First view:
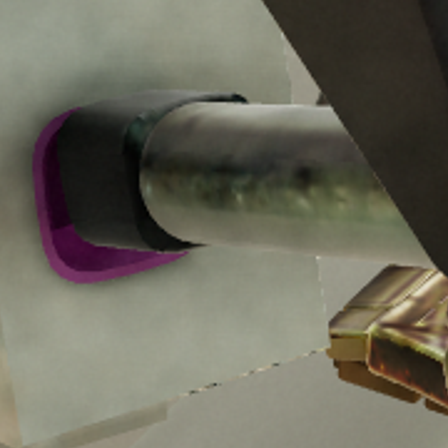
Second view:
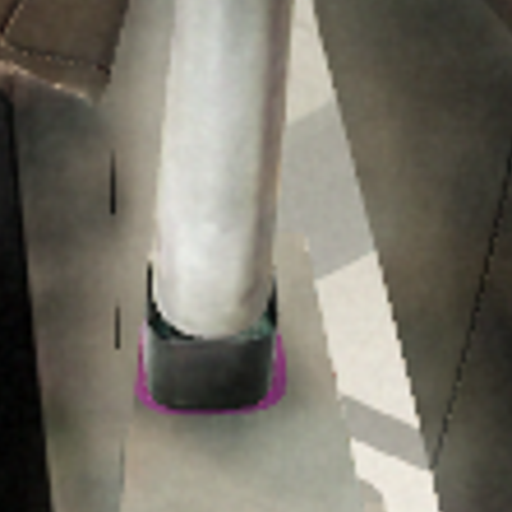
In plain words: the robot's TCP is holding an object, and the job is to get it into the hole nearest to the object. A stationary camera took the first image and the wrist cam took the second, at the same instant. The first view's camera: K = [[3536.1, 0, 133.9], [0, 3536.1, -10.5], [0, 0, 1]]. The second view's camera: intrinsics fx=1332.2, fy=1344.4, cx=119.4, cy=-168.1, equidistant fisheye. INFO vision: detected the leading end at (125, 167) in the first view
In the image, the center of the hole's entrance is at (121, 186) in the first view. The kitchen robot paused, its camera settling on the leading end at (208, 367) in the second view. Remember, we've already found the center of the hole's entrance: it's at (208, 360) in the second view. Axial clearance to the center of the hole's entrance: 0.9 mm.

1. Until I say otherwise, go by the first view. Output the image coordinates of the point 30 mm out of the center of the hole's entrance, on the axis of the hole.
(286, 237)

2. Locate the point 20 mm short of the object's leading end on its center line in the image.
(231, 174)

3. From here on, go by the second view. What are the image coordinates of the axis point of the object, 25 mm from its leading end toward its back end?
(214, 228)

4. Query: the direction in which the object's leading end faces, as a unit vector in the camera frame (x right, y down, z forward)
[0.02, 0.85, 0.53]

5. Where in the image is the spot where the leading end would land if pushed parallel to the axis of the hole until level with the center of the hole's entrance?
(207, 372)

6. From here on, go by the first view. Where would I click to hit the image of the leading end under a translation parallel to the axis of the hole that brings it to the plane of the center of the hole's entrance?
(120, 165)

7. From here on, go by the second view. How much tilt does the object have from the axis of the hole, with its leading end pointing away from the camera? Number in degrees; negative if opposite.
6

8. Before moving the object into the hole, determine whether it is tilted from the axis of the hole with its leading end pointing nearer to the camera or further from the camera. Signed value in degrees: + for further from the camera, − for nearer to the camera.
6

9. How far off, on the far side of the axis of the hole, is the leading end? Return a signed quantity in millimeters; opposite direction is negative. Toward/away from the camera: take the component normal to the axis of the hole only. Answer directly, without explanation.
-2.0

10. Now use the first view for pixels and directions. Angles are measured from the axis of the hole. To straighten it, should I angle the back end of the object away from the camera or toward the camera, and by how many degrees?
Away from the camera, 2 degrees
